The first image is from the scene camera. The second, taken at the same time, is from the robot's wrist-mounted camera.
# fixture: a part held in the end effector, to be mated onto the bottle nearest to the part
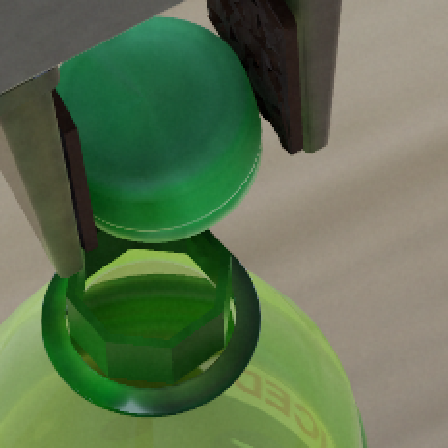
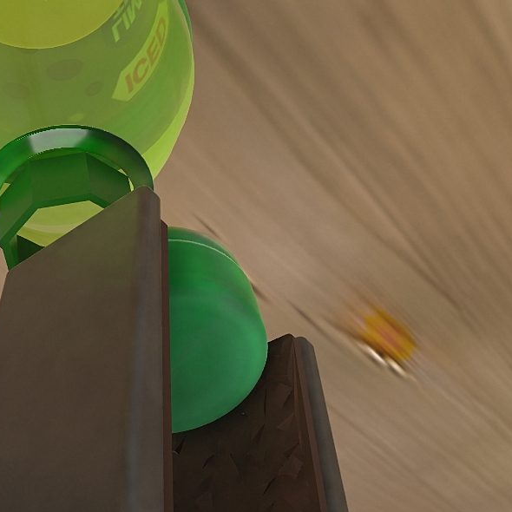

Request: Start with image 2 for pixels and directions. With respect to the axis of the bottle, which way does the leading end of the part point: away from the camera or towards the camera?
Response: Away

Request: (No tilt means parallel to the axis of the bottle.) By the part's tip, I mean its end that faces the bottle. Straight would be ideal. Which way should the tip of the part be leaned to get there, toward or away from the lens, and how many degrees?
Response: Toward the lens, 7°

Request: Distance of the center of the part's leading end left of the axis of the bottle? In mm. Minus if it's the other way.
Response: -11.8

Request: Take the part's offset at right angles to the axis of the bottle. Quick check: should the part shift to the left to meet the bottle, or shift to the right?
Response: It should shift to the left.
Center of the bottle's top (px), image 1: x=148, y=274
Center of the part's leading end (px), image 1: x=161, y=154
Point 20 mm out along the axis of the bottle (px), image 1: x=144, y=207
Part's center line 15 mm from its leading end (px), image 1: x=145, y=100
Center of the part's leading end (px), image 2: x=155, y=303
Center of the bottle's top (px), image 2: x=72, y=250
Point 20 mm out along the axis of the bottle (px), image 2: x=84, y=338
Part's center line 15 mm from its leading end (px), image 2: x=170, y=367
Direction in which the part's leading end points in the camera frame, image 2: [-0.12, -0.58, 0.80]
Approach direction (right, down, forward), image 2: [-0.14, -0.68, 0.72]
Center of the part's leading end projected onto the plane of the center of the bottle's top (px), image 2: x=142, y=242
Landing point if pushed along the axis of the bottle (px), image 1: x=163, y=203
